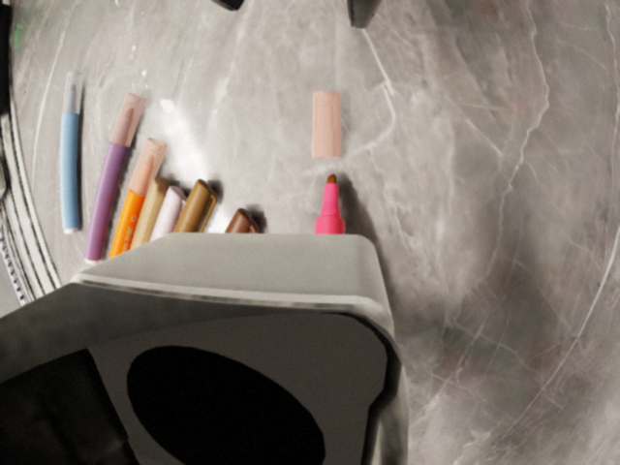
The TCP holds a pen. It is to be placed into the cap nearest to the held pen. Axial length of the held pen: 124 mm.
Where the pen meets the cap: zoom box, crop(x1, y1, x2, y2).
crop(290, 140, 390, 240)
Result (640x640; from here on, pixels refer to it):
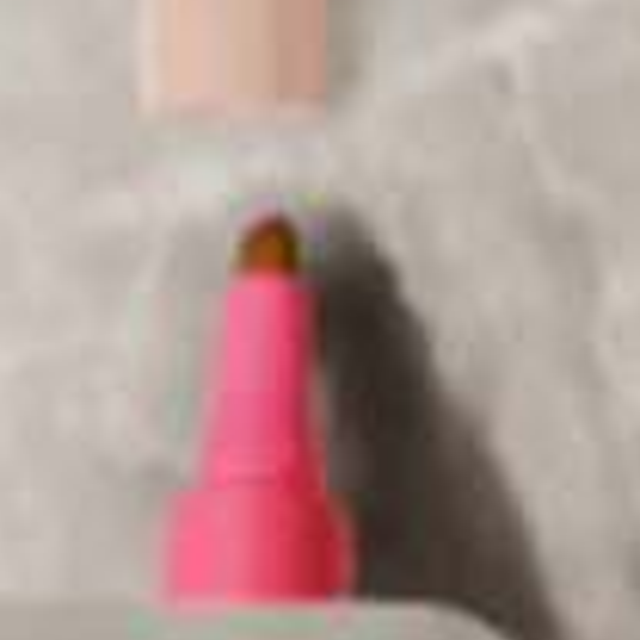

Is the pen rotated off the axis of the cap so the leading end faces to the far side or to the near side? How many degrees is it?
28 degrees to the far side

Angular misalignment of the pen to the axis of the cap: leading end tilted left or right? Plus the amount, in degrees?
2 degrees right

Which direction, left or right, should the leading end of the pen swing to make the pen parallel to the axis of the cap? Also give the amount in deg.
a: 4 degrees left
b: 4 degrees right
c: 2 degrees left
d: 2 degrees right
c

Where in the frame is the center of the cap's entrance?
(230, 110)

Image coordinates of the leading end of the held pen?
(273, 213)

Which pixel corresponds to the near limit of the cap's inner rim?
(229, 107)

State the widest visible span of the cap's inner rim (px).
126

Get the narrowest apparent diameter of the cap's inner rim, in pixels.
6

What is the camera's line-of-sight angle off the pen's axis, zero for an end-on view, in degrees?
62

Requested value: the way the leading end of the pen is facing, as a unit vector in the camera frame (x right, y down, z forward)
[0.06, -0.96, 0.28]

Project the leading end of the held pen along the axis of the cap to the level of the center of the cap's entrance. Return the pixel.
(273, 110)
